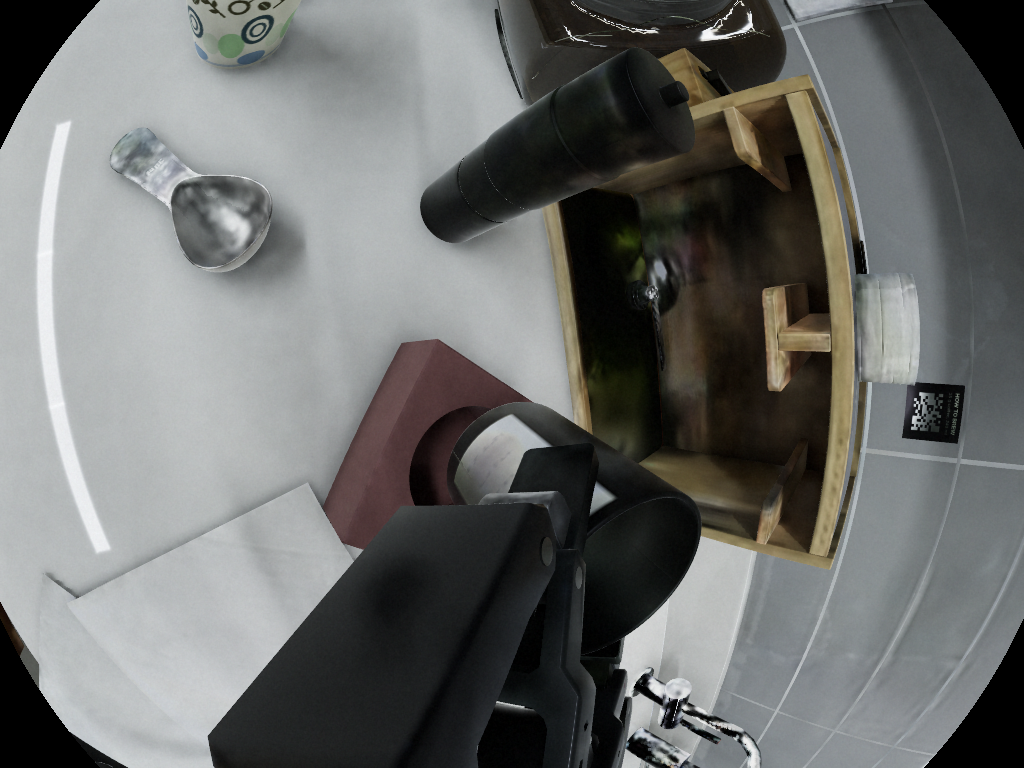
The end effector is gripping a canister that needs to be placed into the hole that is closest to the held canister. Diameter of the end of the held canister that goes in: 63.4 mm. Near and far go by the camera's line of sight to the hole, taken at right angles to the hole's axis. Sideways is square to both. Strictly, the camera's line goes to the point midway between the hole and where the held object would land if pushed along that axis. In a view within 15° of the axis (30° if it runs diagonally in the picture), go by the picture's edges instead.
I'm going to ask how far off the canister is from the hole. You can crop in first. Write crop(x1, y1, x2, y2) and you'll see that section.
crop(370, 230, 870, 730)
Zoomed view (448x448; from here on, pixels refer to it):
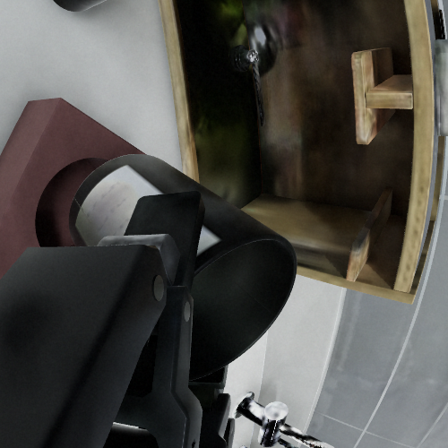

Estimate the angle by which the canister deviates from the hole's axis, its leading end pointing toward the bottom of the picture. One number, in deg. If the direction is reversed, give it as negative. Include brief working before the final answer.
Leading end at [127, 211]
50 mm back along its center line: [178, 266]
If it were straight, that would be at [202, 237]
The difference has a component of 35.5 px toward the bottom of the picture
At about 2.5 px/mm, that's 35.5 / 2.5 = 14.2 mm
Its rear end leans asin(14.2 / 50) = 16° that way, so its leading end points toward the top of the picture
Final answer: -16

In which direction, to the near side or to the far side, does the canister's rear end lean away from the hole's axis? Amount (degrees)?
Near side, 6 degrees

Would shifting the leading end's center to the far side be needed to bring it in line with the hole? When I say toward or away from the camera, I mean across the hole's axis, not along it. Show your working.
Leading end at [127, 211], hole at [90, 217]
Gap along the axis ≈ 21.4 mm
Pushed straight in, it lands at [104, 202]
Its miss has a component of 7.0 px to the far side
Scale that way ≈ 1.49 px/mm
Offset = 7.0 / 1.49 = 4.7 mm
Final answer: No
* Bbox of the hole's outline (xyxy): [35, 157, 137, 272]
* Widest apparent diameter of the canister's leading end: 121 px
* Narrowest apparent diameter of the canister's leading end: 97 px
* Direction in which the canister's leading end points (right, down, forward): [-0.40, -0.27, 0.88]
